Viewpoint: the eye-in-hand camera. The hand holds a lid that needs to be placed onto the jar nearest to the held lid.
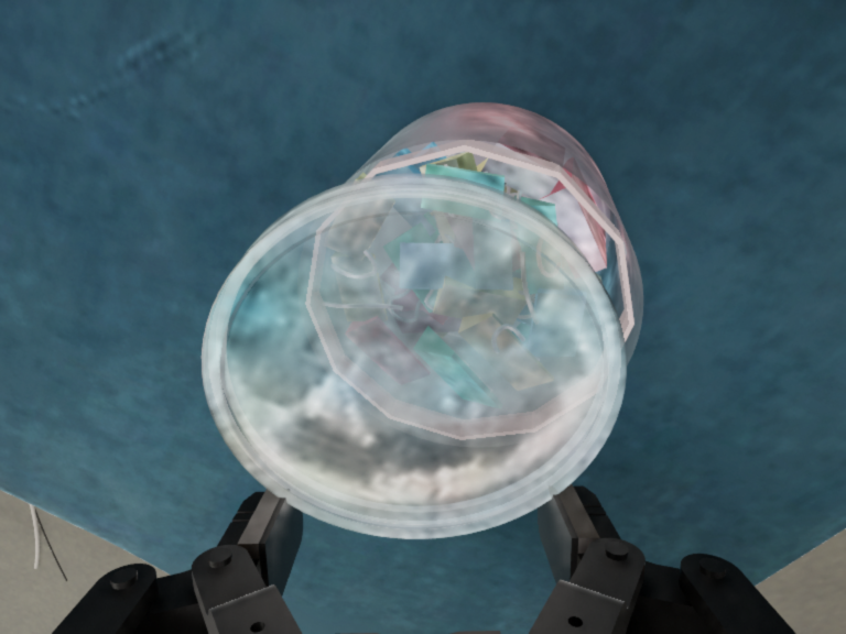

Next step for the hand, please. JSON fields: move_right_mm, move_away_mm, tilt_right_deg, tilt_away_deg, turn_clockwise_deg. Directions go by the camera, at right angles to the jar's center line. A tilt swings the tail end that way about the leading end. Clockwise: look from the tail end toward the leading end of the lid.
{"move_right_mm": 8.6, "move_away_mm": -7.7, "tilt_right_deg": -9, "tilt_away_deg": 2, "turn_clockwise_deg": 0}
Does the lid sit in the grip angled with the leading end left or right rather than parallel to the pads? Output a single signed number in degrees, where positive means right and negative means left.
1
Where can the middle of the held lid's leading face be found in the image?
(414, 368)
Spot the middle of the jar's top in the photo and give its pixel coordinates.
(462, 313)
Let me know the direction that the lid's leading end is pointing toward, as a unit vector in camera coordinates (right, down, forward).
[0.01, -0.48, 0.88]
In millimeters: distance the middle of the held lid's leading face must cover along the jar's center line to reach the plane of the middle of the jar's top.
21.0 mm
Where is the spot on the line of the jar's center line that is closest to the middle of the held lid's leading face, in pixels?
(453, 352)
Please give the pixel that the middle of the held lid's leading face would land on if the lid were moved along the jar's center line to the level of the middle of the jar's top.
(427, 328)
